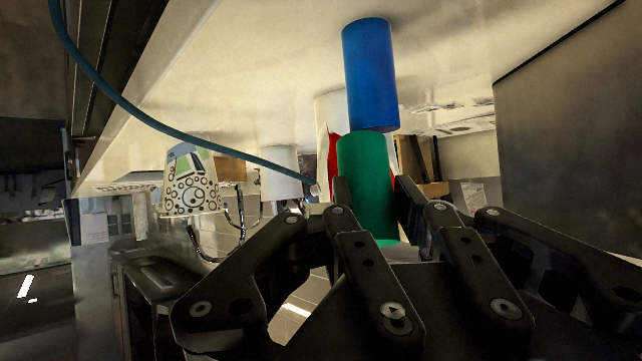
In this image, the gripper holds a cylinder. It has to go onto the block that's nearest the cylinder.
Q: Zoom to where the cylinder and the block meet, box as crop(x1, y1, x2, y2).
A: crop(270, 120, 420, 270)
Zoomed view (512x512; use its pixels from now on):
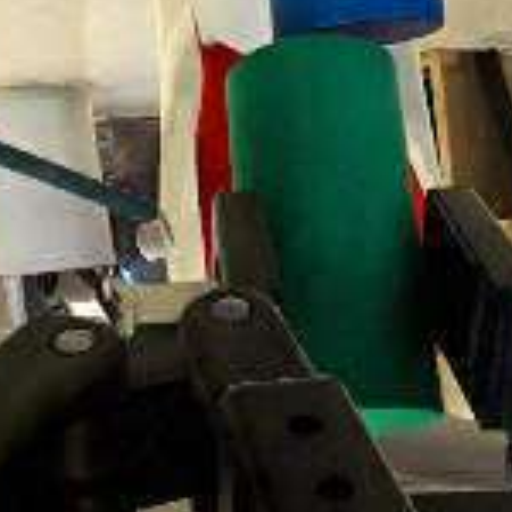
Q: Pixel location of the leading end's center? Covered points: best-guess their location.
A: (309, 74)
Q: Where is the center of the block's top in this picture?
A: (357, 37)
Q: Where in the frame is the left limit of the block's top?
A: (272, 47)
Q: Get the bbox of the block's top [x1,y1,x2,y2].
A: [272, 19, 445, 53]
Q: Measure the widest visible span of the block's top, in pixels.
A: 173 px
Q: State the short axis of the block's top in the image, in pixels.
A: 27 px
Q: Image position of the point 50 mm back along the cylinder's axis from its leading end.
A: (339, 357)
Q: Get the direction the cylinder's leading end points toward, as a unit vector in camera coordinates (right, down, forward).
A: [-0.05, -0.93, 0.35]
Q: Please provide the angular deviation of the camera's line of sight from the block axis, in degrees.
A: 81.0°
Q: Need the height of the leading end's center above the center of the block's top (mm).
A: 6 mm
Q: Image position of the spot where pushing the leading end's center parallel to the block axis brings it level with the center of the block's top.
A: (306, 43)
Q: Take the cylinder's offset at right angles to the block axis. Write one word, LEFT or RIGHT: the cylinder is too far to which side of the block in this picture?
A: LEFT
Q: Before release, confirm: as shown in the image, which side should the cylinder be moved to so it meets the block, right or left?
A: Right
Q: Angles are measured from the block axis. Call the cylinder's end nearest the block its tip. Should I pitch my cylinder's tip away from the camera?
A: No.
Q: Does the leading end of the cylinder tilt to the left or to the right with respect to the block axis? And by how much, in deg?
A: left, 1.2°
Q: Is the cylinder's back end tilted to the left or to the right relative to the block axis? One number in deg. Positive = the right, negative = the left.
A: +1.2
